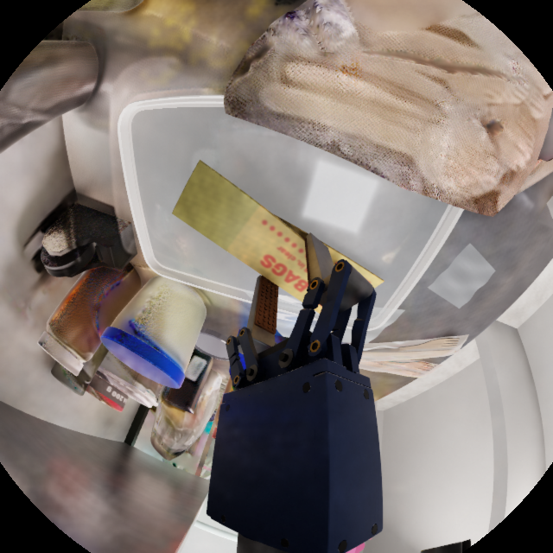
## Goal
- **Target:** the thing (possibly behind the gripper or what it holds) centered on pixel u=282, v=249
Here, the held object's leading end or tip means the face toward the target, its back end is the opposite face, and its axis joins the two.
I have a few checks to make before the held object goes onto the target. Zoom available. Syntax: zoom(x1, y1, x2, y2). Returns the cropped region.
zoom(120, 100, 460, 440)
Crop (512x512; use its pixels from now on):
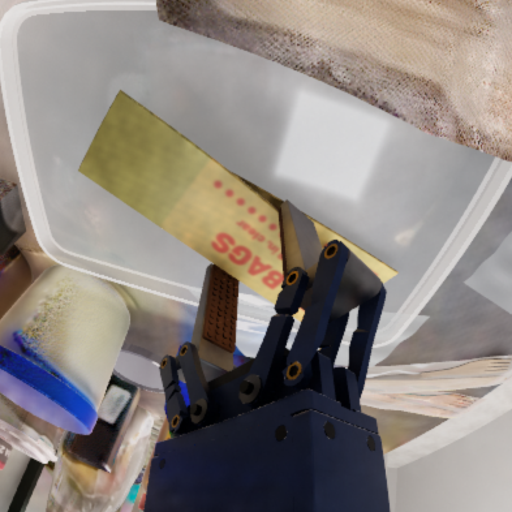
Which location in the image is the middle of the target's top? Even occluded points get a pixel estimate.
(245, 224)
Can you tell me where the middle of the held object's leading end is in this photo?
(241, 236)
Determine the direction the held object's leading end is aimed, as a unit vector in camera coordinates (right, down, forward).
[0.06, -0.67, 0.74]
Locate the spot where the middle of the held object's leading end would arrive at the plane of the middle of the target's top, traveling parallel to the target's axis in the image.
(246, 221)
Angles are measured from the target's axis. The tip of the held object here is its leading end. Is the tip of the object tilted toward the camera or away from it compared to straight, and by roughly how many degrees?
Away from the camera, 4°
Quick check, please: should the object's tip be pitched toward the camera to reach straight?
Yes
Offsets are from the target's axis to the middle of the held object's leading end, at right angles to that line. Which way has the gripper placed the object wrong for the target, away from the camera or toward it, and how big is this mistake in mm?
Toward the camera, 2.6 mm.
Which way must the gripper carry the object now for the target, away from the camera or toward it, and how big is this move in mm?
Away from the camera, 2.6 mm.
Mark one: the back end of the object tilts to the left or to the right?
right
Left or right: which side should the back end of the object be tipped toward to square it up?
Left
